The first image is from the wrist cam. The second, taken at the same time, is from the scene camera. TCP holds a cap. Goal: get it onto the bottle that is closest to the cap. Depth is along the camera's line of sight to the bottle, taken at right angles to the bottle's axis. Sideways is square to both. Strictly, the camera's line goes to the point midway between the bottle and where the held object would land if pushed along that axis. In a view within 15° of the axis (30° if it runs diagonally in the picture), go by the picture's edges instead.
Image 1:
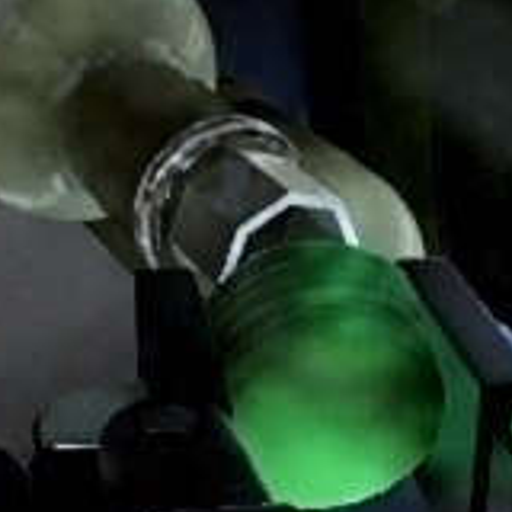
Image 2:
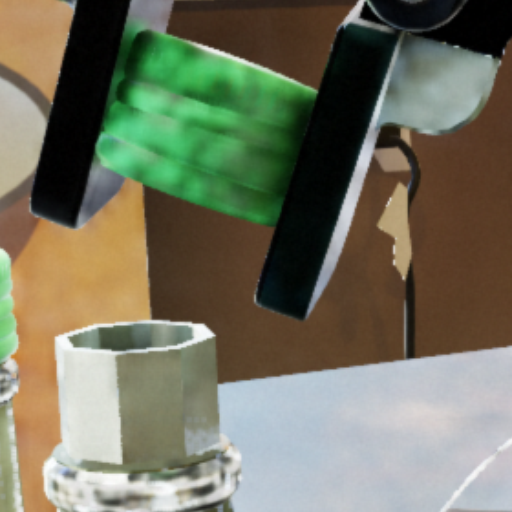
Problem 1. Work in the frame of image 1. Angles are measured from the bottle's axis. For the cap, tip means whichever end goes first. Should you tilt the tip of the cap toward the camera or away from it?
toward

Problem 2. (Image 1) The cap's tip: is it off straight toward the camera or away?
Away, by 8°.

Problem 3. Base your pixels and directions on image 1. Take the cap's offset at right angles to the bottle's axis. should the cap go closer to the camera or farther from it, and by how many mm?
farther from the camera, 9.4 mm

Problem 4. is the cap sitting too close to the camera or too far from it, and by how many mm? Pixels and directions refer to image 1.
too close to the camera, 9.4 mm

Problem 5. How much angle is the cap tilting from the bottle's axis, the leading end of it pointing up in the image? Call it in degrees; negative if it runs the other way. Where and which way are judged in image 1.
21

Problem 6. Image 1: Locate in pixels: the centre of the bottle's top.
(290, 265)

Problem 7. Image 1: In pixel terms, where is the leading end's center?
(304, 324)

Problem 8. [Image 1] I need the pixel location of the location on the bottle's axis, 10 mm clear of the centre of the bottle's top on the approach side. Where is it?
(332, 302)

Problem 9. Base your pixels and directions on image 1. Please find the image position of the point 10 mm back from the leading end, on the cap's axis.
(319, 384)

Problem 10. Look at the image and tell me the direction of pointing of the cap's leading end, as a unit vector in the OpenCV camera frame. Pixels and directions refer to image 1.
[-0.01, -0.63, 0.77]

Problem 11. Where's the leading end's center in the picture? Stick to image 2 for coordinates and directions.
(190, 195)

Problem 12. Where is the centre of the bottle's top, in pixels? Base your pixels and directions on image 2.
(134, 336)

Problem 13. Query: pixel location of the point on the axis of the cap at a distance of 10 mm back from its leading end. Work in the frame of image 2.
(217, 118)

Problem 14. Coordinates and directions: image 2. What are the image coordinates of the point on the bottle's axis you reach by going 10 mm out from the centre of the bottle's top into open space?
(129, 258)

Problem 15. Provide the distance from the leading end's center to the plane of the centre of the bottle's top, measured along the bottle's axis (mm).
18.5

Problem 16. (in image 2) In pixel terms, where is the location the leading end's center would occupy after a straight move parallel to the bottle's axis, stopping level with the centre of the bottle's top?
(198, 343)

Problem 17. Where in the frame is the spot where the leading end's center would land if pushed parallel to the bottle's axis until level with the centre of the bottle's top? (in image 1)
(226, 251)
